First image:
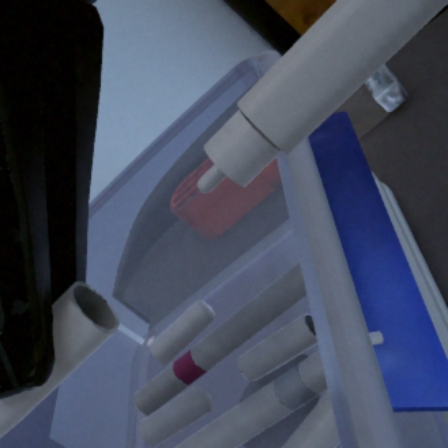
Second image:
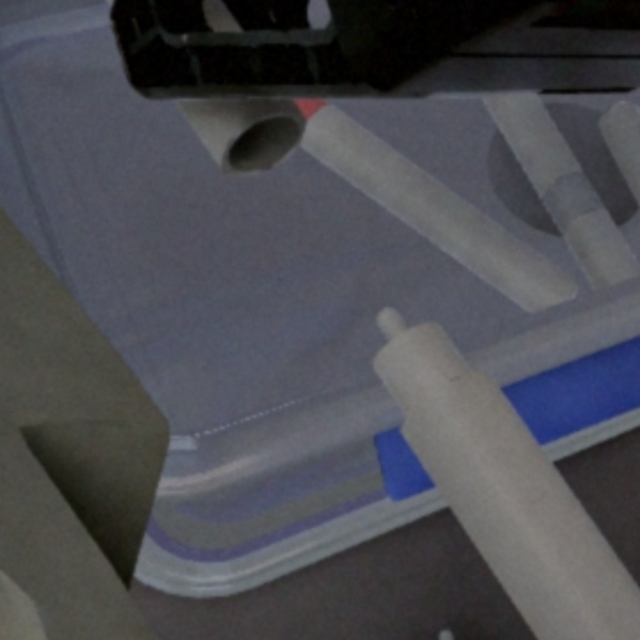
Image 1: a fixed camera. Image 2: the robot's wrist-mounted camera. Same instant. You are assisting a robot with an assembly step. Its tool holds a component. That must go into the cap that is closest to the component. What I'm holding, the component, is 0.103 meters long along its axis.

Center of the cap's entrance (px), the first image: (94, 307)
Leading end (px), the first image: (199, 190)
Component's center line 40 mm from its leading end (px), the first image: (375, 16)
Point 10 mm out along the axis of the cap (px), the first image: (128, 274)
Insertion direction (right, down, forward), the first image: [-0.65, 0.67, 0.37]
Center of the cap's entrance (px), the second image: (264, 144)
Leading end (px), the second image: (382, 310)
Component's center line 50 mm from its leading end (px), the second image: (592, 619)
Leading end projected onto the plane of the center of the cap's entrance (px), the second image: (260, 136)
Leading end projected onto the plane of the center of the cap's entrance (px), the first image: (86, 302)

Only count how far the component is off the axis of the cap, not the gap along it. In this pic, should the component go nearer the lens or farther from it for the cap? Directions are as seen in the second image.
Farther

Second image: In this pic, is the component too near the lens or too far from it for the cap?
Too near

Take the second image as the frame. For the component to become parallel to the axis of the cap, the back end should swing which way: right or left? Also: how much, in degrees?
Right, 1°
